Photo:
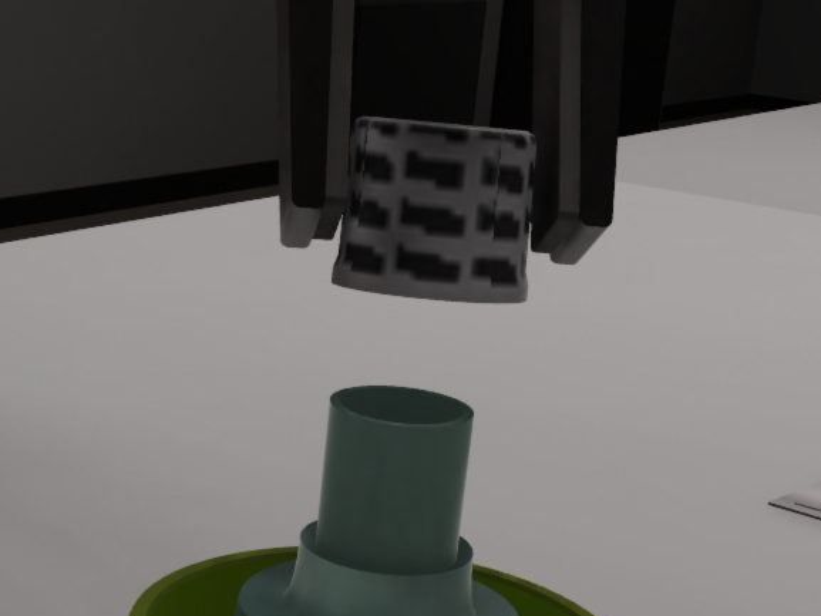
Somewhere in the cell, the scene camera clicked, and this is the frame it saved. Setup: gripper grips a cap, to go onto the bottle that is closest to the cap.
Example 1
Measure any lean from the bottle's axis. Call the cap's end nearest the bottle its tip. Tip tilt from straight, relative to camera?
6.9° toward the camera.
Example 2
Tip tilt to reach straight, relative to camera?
6.9° away from the camera.
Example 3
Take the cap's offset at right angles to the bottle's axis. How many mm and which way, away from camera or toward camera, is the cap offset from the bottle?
7 mm away from the camera.
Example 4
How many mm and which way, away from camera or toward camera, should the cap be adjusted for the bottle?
7 mm toward the camera.
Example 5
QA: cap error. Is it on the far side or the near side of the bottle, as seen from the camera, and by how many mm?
Far side, 7 mm
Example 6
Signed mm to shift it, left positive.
2 mm
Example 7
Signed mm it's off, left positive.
-2 mm
